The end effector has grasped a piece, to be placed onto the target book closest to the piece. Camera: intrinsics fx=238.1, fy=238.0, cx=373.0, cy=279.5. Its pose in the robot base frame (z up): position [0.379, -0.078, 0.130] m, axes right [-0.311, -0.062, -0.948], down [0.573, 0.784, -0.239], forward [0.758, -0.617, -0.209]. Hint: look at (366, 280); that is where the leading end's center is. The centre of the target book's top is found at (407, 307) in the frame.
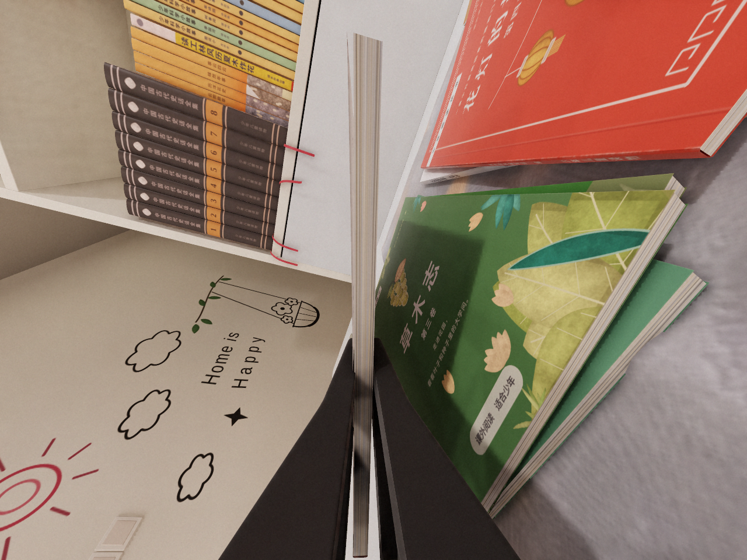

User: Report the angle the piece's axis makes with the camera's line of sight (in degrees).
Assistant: 89°
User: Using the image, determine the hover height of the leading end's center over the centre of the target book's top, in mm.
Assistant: 34.2 mm
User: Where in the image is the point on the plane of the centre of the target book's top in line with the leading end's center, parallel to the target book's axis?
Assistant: (406, 290)
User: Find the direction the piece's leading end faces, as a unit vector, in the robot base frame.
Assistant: [-0.26, -0.08, -0.96]
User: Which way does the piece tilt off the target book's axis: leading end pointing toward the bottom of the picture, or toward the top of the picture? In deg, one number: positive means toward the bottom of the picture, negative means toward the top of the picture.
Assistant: -13
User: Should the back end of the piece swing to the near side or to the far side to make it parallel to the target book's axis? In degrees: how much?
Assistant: near side, 10°
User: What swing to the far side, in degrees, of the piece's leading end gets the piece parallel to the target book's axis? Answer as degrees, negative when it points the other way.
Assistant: +10
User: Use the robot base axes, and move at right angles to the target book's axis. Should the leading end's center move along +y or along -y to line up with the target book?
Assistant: +y
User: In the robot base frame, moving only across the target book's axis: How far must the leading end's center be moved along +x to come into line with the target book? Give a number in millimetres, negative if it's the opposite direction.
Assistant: -0.3
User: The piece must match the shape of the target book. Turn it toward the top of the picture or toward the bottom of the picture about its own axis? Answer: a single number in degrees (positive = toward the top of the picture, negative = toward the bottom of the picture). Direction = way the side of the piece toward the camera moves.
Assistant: -5
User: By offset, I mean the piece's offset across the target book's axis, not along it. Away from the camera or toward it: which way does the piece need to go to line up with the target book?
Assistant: toward
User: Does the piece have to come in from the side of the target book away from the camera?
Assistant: Yes
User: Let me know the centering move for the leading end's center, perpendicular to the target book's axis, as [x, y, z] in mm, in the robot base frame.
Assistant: [-0.3, 16.6, 0.0]
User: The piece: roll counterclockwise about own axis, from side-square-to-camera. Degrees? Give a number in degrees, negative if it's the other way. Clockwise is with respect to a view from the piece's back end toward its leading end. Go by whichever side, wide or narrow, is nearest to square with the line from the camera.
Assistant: -13
